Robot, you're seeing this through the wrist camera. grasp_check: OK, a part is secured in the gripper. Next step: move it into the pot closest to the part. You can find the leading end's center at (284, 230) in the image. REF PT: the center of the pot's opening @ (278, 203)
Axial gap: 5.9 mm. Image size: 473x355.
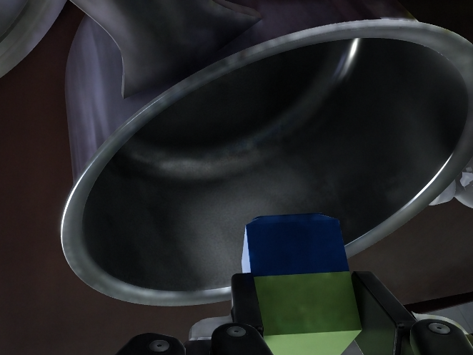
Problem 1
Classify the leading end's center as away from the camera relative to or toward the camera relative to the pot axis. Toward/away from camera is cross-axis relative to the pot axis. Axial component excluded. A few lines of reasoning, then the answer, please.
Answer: Leading end at (284, 230), pot at (278, 203)
Gap along the axis ≈ 5.9 mm
Pushed straight in, it lands at (279, 218)
Its miss has a component of 13.8 px away from the camera
Scale that way ≈ 1.24 px/mm
Offset = 13.8 / 1.24 = 11.1 mm
So: Away

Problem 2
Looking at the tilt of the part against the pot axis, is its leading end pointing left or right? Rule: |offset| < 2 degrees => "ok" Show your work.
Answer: Leading end at (284, 230)
30 mm back along its center line: (296, 308)
If it were straight, that would be at (316, 304)
The difference has a component of 20.3 px left
At about 2.93 px/mm, that's 20.3 / 2.93 = 6.9 mm
Its rear end leans asin(6.9 / 30) = 13° that way, so its leading end points right
So: Right

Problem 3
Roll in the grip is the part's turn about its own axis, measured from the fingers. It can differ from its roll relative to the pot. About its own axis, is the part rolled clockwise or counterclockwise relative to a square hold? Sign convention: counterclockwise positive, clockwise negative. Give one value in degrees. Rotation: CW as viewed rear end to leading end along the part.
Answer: 1

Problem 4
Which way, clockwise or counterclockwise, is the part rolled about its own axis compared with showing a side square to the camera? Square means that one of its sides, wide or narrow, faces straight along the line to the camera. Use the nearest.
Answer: Clockwise

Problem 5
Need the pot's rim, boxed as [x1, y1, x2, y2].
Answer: [81, 39, 471, 294]

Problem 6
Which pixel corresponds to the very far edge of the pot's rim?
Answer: (306, 267)

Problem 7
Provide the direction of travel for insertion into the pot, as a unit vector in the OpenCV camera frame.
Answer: [-0.28, -0.81, 0.52]

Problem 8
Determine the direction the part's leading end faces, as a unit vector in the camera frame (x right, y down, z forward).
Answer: [-0.05, -0.86, 0.50]

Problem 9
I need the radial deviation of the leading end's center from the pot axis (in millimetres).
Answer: 11.3 mm
